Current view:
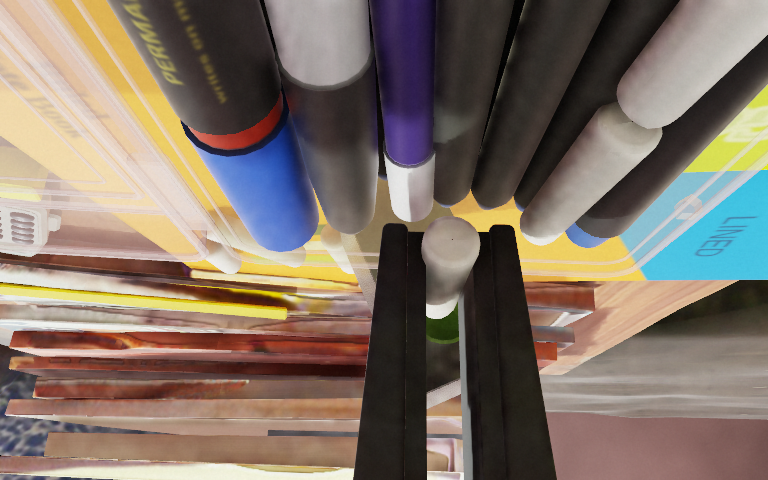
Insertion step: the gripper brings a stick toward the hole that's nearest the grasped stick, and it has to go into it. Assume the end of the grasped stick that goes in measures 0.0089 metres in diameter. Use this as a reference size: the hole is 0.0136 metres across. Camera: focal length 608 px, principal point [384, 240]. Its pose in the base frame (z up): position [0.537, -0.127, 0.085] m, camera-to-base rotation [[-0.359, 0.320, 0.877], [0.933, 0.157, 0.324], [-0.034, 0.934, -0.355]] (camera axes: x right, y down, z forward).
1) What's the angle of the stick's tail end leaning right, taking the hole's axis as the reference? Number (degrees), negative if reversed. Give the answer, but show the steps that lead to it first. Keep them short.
Leading end at [435, 300]
30 mm back along its center line: [448, 253]
If it were straight, that would be at [449, 253]
The difference has a component of 0.4 px left
At about 6.1 px/mm, that's 0.4 / 6.1 = 0.1 mm
Its tail end leans asin(0.1 / 30) = 0° that way
Answer: 0

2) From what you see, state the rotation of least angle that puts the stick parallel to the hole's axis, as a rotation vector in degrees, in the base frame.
[0, 0, 0]

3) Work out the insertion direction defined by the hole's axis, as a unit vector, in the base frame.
[0.93, 0.36, 0.00]

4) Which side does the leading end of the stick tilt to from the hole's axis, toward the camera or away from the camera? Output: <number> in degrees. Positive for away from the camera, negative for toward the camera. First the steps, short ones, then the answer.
If it were straight, the stick would be seen about 16° from end-on
It's seen about 16° from end-on
Its tail end leans 16 - 16 = 0°
Answer: 0

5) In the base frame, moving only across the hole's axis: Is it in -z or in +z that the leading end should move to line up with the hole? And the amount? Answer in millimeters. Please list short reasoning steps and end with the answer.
Move right ≈ 2.1 mm, along [-0.35, 0.89, 0.29]
Move away from the camera ≈ 0.2 mm, along [-0.11, 0.27, -0.96]
z: 2.1 × 0.29 + 0.2 × -0.96 = 0.4 mm
Answer: +z, 0.4 mm

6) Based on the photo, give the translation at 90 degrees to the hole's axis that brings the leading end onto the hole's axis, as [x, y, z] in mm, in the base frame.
[-0.7, 1.9, 0.4]
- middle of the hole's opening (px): [443, 309]
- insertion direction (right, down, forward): [0.00, 0.36, 0.93]
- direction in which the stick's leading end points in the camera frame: [0.01, 0.35, 0.94]
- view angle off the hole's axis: 15°

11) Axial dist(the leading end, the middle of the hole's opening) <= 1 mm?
no
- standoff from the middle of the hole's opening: 5.3 mm
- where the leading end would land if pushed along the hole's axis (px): [434, 307]
